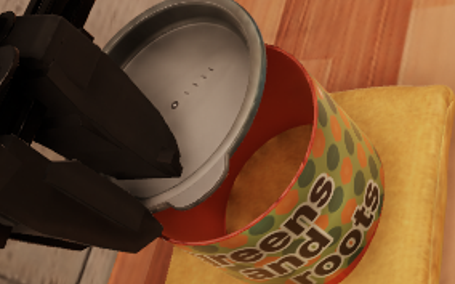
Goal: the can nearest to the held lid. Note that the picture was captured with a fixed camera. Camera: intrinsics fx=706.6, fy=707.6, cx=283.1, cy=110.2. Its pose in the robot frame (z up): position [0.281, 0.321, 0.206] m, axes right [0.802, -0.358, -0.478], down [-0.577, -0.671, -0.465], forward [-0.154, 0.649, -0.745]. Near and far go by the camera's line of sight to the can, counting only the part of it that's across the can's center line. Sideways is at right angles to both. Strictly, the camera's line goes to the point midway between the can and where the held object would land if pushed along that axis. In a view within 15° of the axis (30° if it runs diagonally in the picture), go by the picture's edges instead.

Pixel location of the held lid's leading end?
(171, 107)
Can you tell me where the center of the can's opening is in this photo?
(216, 137)
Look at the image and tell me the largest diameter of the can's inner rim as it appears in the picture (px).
217
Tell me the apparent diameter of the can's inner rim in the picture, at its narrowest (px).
155
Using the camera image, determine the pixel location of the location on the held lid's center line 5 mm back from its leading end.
(160, 99)
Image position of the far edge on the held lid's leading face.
(123, 68)
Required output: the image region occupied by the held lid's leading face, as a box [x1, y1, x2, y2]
[93, 20, 258, 203]
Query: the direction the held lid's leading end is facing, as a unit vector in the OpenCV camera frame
[0.49, 0.44, 0.75]
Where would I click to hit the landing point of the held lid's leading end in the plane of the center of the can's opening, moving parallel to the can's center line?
(201, 130)
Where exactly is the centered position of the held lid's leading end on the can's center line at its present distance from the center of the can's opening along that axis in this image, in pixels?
(187, 113)
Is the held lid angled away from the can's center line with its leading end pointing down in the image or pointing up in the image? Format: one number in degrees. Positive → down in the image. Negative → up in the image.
-2
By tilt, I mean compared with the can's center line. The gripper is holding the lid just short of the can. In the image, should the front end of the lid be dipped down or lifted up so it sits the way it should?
down
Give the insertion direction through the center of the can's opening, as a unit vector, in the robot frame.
[0.00, 0.00, -1.00]
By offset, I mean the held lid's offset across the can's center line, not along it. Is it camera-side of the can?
No.
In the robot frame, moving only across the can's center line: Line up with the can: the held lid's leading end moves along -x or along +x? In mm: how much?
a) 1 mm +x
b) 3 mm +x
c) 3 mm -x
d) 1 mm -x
b
